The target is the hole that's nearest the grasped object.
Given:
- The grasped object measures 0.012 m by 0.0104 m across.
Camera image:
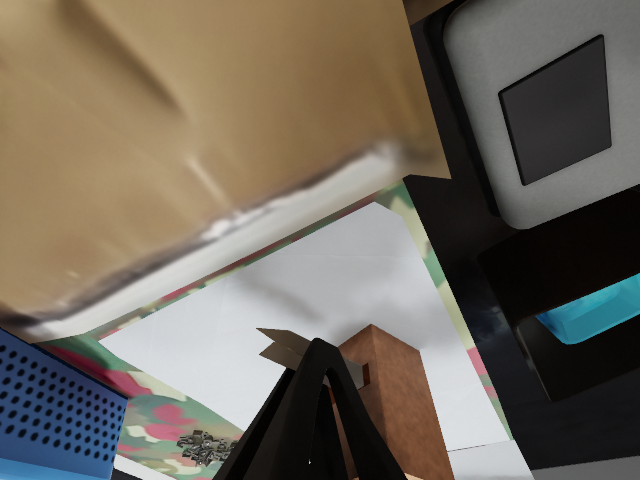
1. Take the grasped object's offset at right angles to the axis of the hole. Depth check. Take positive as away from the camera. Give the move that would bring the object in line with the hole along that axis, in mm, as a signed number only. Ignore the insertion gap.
+5.0

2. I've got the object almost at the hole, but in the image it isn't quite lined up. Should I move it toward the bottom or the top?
top

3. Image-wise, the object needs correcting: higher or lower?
Higher

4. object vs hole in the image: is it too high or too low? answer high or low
low
